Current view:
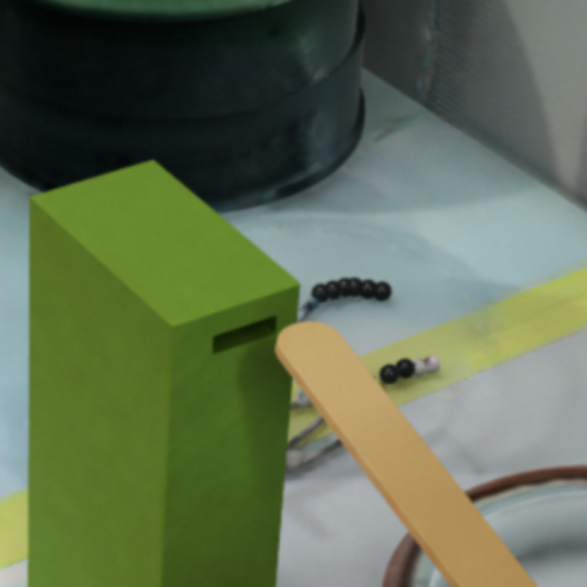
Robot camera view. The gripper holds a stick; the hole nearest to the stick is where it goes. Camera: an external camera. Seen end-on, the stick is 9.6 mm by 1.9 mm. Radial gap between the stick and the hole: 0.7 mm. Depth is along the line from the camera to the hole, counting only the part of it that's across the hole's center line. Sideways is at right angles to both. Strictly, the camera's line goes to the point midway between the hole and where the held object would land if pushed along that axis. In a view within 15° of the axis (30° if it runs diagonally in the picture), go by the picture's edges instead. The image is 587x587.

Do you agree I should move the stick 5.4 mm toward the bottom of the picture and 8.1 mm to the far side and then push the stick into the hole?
No. Swing the stick's rear end 9° toward the top of the picture and 6° to the near side, pivoting on its leading end. Then make that move, and guide it straight in.
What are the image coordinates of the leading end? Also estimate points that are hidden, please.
(295, 327)
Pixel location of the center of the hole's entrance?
(244, 334)
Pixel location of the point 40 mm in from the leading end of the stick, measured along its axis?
(449, 529)
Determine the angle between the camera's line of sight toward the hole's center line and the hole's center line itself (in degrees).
48°
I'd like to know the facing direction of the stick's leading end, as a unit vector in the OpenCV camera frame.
[-0.43, -0.70, 0.57]
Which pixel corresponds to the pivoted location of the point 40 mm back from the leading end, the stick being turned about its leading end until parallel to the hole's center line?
(473, 481)
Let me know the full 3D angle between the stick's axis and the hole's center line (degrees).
11°
